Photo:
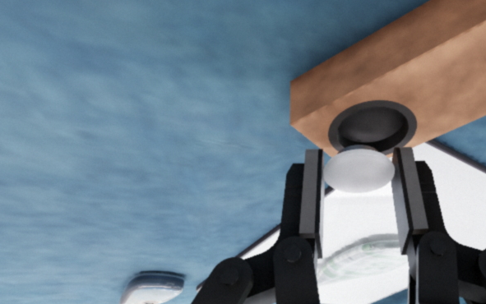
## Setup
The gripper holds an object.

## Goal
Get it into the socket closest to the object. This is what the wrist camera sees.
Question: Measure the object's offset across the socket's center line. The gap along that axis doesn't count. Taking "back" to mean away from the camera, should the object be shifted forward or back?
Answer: back

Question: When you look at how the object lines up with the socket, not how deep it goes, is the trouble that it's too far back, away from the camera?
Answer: No

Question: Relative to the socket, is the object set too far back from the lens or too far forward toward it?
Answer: Too far forward toward the lens, 1.2 mm.

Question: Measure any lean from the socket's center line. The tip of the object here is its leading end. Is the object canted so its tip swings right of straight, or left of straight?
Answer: Right

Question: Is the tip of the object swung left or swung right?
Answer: It's swung right.

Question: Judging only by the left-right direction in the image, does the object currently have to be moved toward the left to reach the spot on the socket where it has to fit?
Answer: No

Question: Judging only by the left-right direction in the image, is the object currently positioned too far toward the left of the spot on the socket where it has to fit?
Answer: Yes

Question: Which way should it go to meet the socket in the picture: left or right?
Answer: Right
